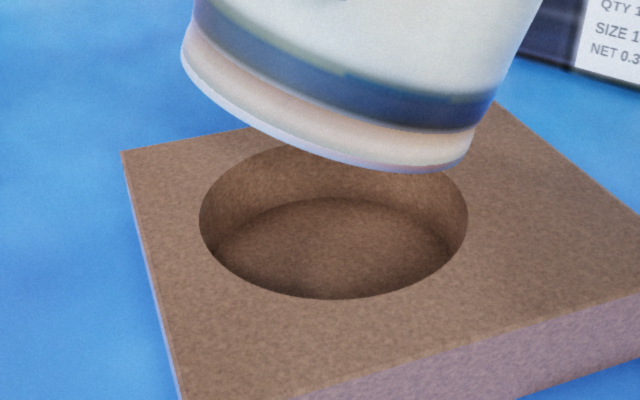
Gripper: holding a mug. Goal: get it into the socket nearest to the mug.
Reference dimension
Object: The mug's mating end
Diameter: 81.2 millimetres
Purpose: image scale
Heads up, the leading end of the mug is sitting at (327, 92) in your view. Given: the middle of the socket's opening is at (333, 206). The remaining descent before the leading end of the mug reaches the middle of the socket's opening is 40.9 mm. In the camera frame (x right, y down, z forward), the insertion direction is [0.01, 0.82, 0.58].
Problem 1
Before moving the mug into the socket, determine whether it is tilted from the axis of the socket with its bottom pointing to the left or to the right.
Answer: Left
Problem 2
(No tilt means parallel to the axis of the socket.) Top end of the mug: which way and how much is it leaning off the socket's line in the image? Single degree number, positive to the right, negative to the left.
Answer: 20°
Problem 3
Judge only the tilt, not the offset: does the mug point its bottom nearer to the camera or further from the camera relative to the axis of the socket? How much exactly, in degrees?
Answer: Nearer, 6 degrees
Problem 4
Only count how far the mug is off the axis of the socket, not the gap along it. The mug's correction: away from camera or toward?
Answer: Away from the camera.
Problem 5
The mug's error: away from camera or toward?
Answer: Toward the camera.
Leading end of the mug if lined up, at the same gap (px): (333, 86)
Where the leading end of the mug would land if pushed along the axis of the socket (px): (328, 214)
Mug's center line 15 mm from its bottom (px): (346, 41)
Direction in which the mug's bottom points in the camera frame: [-0.32, 0.82, 0.47]
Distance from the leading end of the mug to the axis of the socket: 4.2 mm
